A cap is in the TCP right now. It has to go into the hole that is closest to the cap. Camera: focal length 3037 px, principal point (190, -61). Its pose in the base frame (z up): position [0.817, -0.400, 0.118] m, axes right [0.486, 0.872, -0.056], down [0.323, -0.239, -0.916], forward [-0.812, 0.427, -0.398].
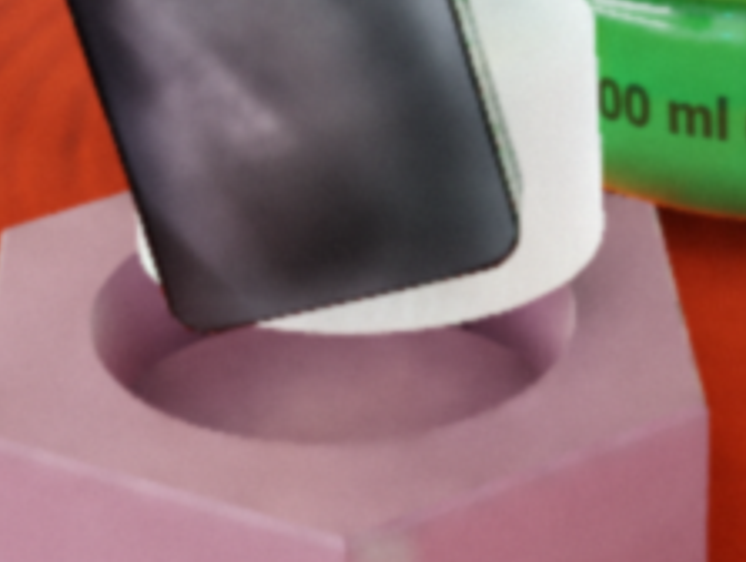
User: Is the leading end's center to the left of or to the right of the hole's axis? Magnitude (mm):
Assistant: Right, 2.7 mm
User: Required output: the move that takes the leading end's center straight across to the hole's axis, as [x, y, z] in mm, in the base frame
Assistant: [-0.7, -2.8, 0.0]
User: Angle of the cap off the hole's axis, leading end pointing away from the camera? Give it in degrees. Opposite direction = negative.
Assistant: -7
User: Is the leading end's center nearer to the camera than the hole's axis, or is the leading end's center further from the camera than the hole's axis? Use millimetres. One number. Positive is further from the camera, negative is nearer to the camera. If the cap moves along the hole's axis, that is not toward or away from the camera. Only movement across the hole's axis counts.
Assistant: 0.8
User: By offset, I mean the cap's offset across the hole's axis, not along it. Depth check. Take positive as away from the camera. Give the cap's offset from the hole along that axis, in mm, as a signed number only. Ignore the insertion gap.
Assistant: +0.8
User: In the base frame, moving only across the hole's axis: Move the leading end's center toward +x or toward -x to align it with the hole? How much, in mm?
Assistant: -x, 0.7 mm
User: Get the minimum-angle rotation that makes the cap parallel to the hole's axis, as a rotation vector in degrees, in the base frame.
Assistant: [3, 7, 0]
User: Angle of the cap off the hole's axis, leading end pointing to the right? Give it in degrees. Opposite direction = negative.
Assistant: 1
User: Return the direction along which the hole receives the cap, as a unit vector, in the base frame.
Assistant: [0.00, 0.00, -1.00]
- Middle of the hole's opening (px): (331, 309)
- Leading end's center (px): (370, 245)
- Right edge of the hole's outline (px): (575, 301)
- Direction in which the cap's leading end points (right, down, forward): [0.07, 0.96, 0.28]
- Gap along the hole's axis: 4.3 mm
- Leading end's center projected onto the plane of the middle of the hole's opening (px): (372, 302)
